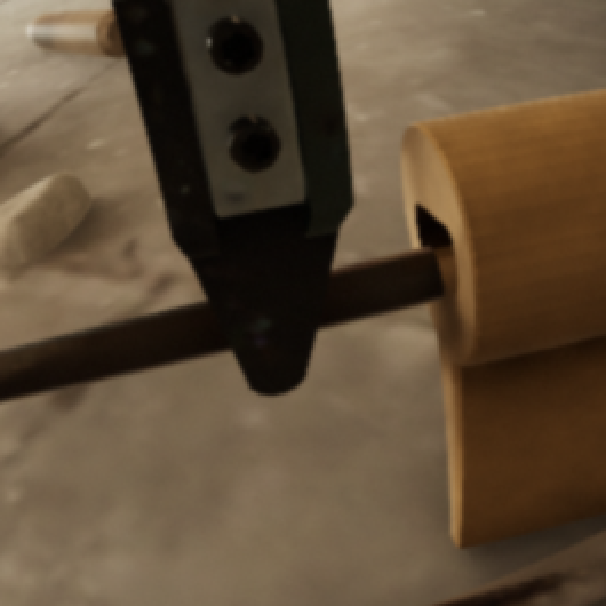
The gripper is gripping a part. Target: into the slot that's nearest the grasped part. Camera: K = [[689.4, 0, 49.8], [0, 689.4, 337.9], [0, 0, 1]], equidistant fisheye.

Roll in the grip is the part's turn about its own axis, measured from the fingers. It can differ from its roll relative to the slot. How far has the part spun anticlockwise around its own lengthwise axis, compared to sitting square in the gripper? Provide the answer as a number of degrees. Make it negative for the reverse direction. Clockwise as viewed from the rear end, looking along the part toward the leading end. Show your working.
Across its leading end, its midline runs from (416, 248) to (428, 299)
Square in the fingers, that would run from (421, 252) to (423, 295)
So it's rolled about 34° anticlockwise
=> 34
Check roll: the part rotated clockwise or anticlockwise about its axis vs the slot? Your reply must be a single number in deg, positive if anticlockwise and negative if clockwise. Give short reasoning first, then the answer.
Across its leading end, its midline runs from (416, 248) to (428, 299)
Matched to the slot, that would run from (419, 249) to (425, 298)
So it's rolled about 19° anticlockwise
=> 19
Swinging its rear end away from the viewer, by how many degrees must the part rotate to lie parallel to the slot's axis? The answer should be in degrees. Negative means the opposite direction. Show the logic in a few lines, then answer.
If it were straight, the part would be seen about 78° from end-on
It's seen about 73° from end-on
Its rear end leans 78 - 73 = 5° toward the viewer, so its leading end points away from the viewer
=> 5
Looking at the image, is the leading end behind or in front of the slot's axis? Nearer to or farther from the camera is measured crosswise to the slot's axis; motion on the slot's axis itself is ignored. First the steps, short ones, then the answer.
Leading end at (422, 274), slot at (435, 245)
Gap along the axis ≈ 2.3 mm
Pushed straight in, it lands at (436, 271)
Its miss has a component of 4.2 px away from the viewer
Scale that way ≈ 1.44 px/mm
Offset = 4.2 / 1.44 = 2.9 mm
=> Behind
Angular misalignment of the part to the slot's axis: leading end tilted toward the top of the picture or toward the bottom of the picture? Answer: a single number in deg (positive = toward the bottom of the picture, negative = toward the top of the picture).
-2
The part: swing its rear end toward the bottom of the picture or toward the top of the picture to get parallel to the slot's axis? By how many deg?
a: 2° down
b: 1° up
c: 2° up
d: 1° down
c
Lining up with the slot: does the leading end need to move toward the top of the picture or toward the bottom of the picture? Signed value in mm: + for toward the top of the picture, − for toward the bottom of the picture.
3.8
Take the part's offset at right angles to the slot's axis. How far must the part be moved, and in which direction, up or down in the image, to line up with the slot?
3.8 mm up
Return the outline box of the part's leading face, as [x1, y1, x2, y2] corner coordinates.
[403, 245, 444, 299]
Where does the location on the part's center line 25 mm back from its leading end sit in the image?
(270, 311)
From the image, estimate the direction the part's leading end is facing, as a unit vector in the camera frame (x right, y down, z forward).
[0.94, -0.23, -0.26]
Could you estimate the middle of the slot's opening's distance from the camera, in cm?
10.9 cm
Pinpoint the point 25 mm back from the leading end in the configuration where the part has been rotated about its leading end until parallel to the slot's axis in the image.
(269, 306)
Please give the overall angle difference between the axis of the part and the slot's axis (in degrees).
5°
